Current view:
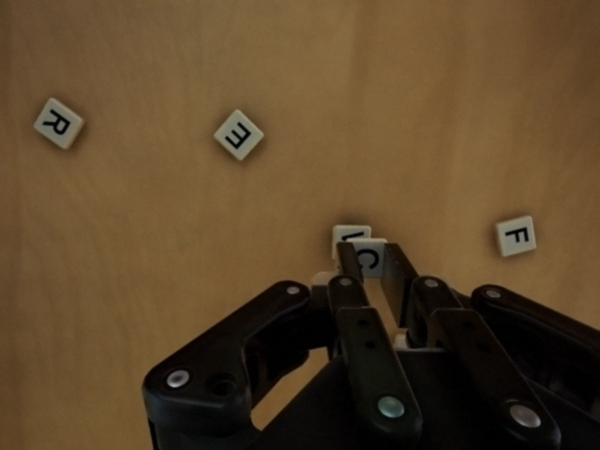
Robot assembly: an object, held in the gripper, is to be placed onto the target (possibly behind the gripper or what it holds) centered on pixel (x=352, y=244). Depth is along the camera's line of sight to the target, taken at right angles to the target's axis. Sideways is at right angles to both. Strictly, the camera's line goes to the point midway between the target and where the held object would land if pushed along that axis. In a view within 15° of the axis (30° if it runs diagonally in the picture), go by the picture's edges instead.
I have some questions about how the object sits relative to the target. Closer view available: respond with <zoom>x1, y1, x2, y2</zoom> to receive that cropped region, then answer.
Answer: <zoom>310, 190, 410, 290</zoom>
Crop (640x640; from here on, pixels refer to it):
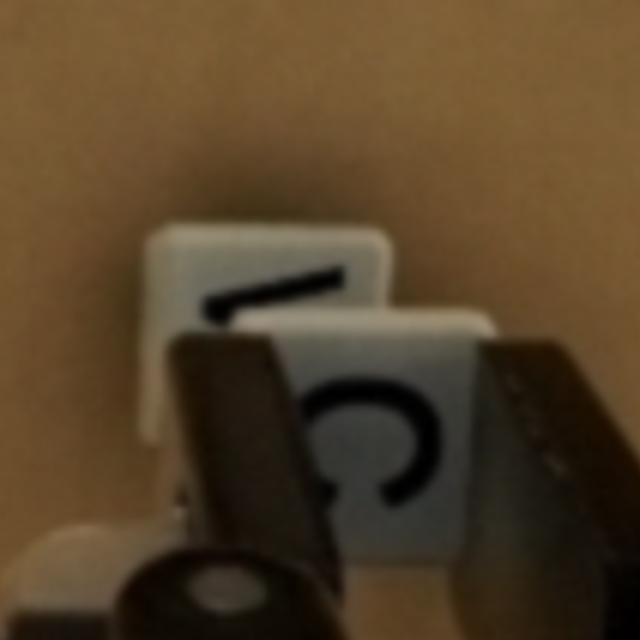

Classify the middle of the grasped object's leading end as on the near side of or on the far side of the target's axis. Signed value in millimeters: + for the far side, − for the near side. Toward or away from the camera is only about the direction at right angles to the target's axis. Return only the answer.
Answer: 1.8

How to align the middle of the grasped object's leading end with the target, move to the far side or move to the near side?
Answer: Near side

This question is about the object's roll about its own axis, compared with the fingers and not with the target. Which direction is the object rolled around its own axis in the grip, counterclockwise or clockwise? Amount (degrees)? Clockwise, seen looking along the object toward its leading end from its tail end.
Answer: 0°

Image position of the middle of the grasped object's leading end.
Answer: [351, 428]

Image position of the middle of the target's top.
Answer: [272, 346]

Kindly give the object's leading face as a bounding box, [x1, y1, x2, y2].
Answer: [217, 304, 489, 548]

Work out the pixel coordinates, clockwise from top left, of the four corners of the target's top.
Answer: [161, 232], [394, 235], [382, 458], [153, 454]

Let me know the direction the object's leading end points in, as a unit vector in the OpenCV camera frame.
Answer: [0.00, -0.27, 0.96]

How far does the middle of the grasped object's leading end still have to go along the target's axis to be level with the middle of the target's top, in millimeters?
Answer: 20.6 mm

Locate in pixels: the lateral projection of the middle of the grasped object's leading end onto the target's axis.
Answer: [309, 422]

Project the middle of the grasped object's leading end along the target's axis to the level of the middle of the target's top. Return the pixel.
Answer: [310, 351]
